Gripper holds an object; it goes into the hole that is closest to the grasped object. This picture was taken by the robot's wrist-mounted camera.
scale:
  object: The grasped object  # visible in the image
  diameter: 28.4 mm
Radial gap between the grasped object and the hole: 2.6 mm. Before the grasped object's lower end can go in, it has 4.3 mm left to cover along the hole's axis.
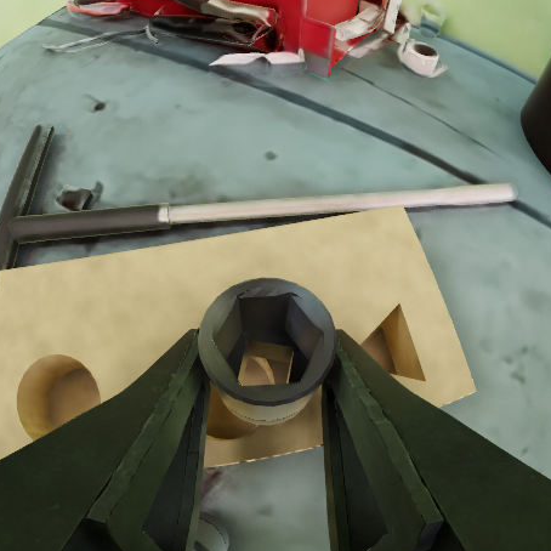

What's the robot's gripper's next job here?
Tilt the object's rear end 5° toward the bottom of the picture, pivoting on its lower end. Shift the object 13.9 mm to the left and 2.4 mm toward the bottom of the picture. Then guide it straight in.
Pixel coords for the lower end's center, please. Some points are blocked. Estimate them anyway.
(265, 378)
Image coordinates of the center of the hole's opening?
(219, 387)
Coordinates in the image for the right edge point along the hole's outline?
(275, 388)
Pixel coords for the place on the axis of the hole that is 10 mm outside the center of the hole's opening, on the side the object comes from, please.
(215, 383)
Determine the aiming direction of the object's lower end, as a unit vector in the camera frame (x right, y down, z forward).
[-0.01, 0.63, 0.78]
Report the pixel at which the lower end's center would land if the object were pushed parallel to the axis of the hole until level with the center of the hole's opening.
(265, 380)
